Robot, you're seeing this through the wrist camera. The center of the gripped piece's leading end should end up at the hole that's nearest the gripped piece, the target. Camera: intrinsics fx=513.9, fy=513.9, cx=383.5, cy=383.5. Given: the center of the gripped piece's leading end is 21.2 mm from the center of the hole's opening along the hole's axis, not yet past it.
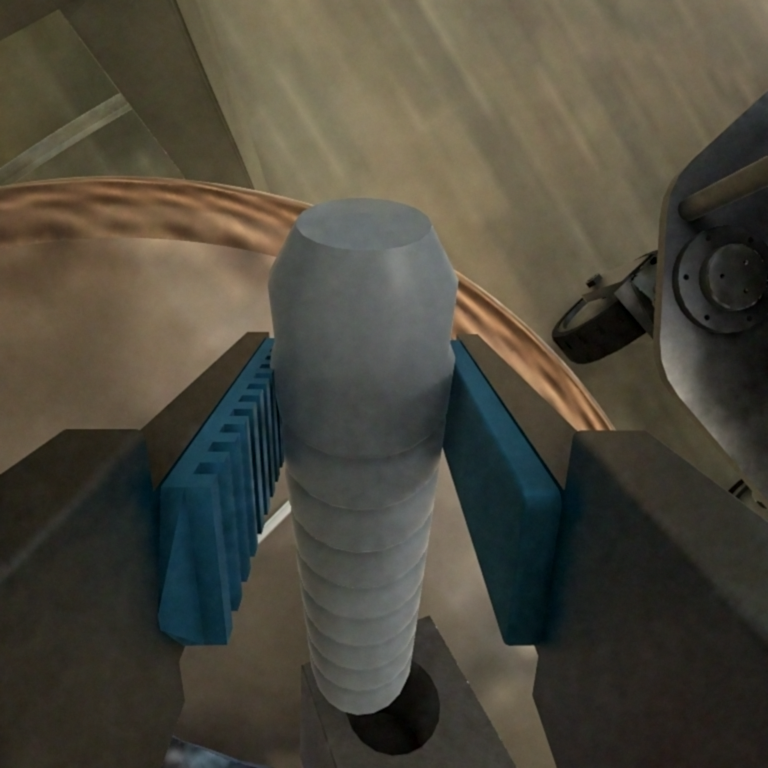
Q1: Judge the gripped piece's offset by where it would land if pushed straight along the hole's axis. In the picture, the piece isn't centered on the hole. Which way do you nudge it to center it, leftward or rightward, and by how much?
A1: Rightward, 10.2 mm
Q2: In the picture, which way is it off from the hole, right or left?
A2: left
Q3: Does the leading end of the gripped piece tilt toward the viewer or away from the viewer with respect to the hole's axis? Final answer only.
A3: Away
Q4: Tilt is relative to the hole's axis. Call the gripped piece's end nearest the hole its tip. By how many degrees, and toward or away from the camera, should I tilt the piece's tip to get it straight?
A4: 7 degrees, toward the camera.
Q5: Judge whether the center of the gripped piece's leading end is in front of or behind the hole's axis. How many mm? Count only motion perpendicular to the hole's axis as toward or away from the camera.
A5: In front, 2.5 mm
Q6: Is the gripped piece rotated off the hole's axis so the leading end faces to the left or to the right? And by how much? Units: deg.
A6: Right, 3 deg
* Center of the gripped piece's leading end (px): (361, 661)
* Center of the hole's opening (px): (392, 701)
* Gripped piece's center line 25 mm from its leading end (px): (361, 614)
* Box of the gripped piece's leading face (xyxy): [313, 614, 409, 715]
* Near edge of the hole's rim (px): (385, 754)
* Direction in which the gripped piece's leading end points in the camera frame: [-0.03, 0.78, 0.63]
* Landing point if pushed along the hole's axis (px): (356, 702)
